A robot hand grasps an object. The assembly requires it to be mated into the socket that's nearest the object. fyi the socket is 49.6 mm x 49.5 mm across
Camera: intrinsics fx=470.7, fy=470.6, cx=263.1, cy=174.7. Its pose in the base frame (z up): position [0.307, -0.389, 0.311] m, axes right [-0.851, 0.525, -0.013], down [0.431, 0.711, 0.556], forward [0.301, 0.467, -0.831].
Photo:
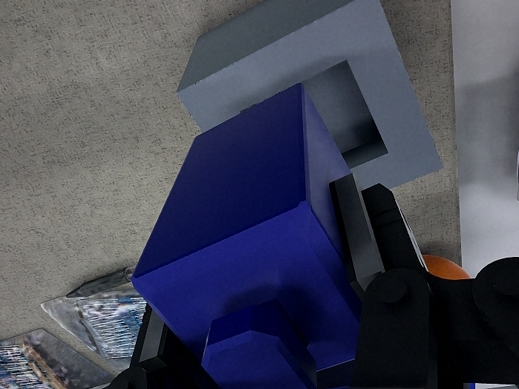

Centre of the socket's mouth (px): [315, 132]
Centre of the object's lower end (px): [275, 159]
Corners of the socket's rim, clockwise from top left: [238, 111], [346, 58], [389, 153], [290, 194]
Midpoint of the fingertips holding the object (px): [273, 248]
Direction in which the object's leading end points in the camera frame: [0.06, -0.48, 0.88]
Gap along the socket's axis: 34.2 mm
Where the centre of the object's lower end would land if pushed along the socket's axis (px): [275, 117]
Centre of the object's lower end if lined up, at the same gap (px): [323, 176]
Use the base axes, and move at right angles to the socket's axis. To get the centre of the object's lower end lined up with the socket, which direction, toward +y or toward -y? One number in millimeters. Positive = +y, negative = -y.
15.5
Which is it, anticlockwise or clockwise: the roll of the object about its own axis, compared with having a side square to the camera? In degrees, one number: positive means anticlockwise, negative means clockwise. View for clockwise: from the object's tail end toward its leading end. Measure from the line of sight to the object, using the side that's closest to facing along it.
33
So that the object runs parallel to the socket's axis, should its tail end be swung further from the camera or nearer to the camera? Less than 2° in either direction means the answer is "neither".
Further
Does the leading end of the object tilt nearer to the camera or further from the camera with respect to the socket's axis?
Further
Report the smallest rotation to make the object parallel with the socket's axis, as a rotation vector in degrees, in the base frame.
[-6, 1, 0]
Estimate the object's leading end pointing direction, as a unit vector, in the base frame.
[0.01, 0.10, -0.99]
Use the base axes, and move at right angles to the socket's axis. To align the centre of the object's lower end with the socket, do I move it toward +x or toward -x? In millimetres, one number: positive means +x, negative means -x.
-11.5
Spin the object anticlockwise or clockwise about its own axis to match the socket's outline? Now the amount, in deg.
Clockwise, 2°
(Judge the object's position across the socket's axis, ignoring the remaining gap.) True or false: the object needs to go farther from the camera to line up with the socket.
True
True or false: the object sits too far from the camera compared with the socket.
False
